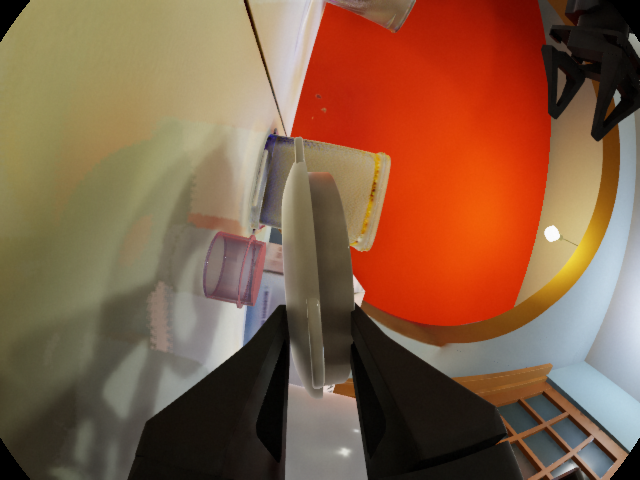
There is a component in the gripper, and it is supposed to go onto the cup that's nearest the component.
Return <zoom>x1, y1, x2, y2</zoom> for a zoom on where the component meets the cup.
<zoom>150, 160, 420, 430</zoom>
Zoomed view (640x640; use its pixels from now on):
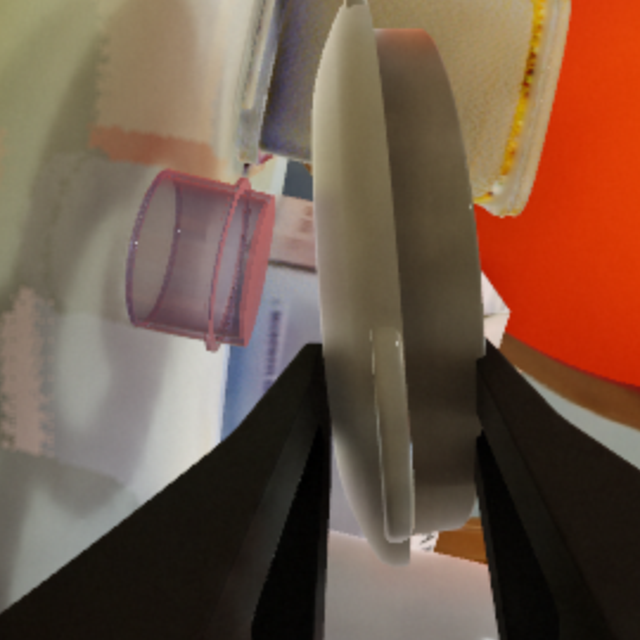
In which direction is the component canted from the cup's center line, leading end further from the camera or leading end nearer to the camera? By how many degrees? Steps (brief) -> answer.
If it were straight, the component would be seen about 91° from end-on
It's seen about 88° from end-on
Its back end leans 91 - 88 = 3° nearer to the camera, so its leading end points further from the camera
=> further, 3 degrees
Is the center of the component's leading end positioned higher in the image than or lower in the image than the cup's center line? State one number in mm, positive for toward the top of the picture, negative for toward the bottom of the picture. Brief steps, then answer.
Leading end at [328, 286], cup at [260, 271]
Gap along the axis ≈ 18.0 mm
Pushed straight on, it lands at [258, 272]
Its miss has a component of 1.8 px toward the bottom of the picture
Scale that way ≈ 3.91 px/mm
Offset = 1.8 / 3.91 = 0.5 mm
=> -0.5
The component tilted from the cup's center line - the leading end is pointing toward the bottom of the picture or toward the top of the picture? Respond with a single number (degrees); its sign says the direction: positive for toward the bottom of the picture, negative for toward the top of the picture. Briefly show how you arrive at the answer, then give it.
Leading end at [328, 286]
20 mm back along its center line: [407, 281]
If it were straight, that would be at [405, 300]
The difference has a component of 19.3 px toward the top of the picture
At about 3.92 px/mm, that's 19.3 / 3.92 = 4.9 mm
Its back end leans asin(4.9 / 20) = 14° that way, so its leading end points toward the bottom of the picture
=> +14
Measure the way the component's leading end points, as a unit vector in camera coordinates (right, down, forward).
[-0.99, 0.06, -0.09]
